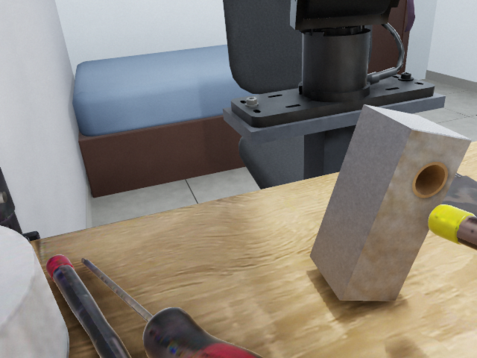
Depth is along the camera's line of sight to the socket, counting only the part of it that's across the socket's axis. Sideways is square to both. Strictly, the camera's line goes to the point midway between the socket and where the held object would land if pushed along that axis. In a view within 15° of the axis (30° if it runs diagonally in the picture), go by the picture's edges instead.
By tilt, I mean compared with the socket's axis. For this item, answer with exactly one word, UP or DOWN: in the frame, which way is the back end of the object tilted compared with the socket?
UP
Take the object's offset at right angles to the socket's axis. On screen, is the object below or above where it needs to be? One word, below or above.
below
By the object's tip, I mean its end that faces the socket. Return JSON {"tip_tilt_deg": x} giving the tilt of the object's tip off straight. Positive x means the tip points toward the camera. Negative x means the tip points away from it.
{"tip_tilt_deg": 6}
